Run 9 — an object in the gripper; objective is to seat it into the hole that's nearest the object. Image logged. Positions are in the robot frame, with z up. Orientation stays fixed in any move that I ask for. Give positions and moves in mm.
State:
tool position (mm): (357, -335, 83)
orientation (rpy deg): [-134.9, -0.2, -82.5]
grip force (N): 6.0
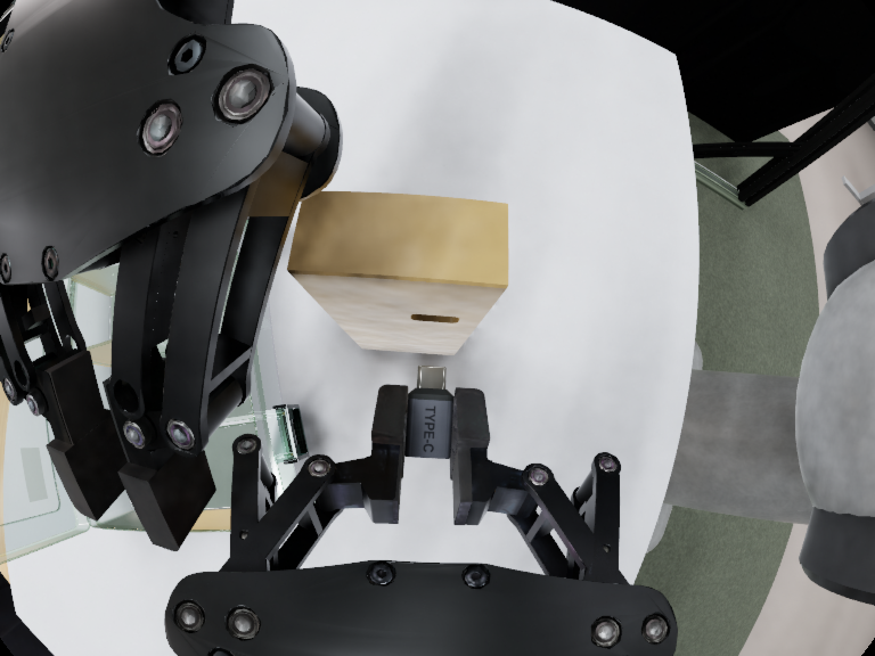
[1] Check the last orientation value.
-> [-134.9, -0.2, -82.5]

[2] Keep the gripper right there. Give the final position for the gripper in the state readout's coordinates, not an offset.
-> (357, -335, 83)
